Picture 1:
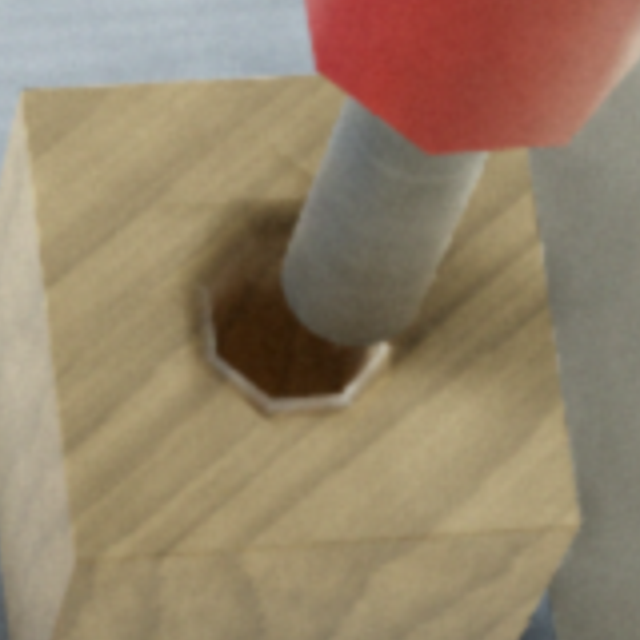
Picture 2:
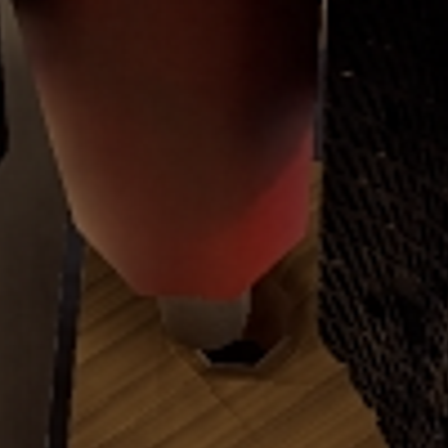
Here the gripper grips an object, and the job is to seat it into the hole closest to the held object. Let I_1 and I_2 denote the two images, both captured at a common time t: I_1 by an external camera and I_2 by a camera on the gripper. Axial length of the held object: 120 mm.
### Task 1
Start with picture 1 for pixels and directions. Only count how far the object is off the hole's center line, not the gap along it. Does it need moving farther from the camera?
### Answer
No.
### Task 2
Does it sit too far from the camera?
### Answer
Yes.
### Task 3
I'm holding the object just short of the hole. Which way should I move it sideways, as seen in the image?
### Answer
Left.
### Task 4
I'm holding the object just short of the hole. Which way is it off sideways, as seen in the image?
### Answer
Right.
